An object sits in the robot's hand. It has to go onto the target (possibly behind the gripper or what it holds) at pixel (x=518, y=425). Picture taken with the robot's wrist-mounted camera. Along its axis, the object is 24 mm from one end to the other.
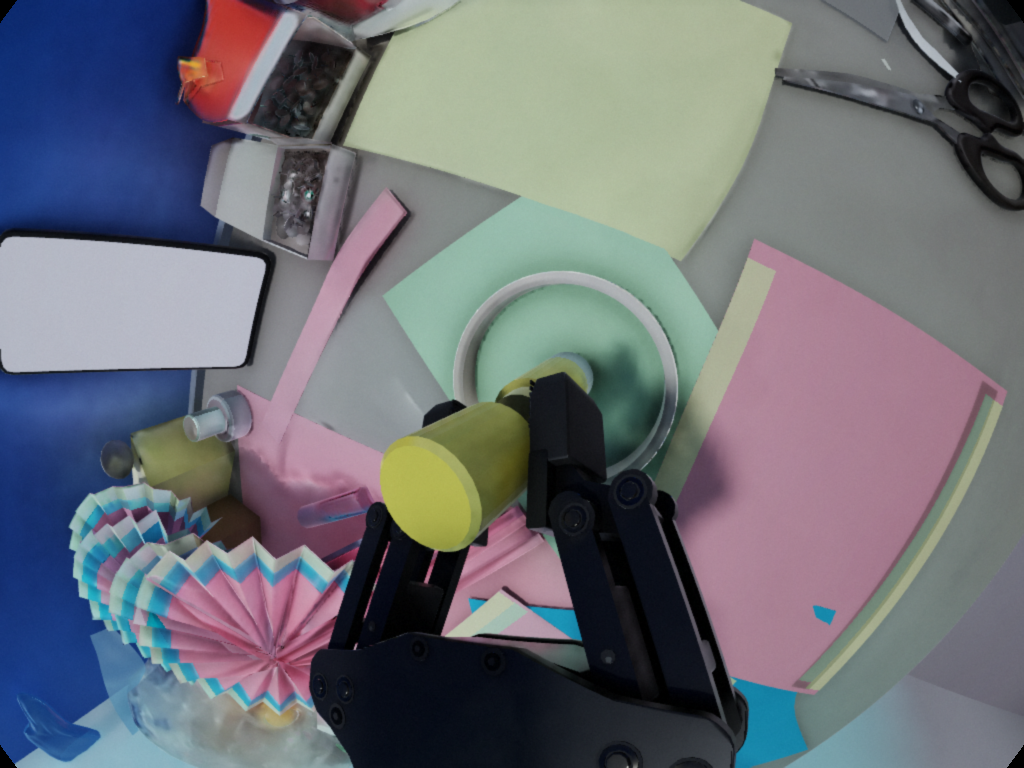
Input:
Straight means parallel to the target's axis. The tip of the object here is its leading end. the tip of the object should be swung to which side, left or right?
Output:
left
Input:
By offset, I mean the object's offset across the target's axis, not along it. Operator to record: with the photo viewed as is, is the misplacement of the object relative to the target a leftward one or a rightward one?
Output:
Rightward
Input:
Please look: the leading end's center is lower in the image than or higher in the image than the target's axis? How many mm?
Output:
1.4 mm higher
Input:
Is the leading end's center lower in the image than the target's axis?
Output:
No
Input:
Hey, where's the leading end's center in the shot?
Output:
[494, 450]
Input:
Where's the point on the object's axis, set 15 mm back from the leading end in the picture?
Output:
[453, 478]
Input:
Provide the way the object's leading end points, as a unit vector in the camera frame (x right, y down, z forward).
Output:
[0.45, -0.20, 0.87]
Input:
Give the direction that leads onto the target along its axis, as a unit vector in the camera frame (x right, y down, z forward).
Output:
[0.31, -0.20, 0.93]
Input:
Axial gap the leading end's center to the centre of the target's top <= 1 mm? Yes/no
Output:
No
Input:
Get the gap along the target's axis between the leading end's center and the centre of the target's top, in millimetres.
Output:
21.9
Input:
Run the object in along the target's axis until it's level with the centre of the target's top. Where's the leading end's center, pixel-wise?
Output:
[524, 420]
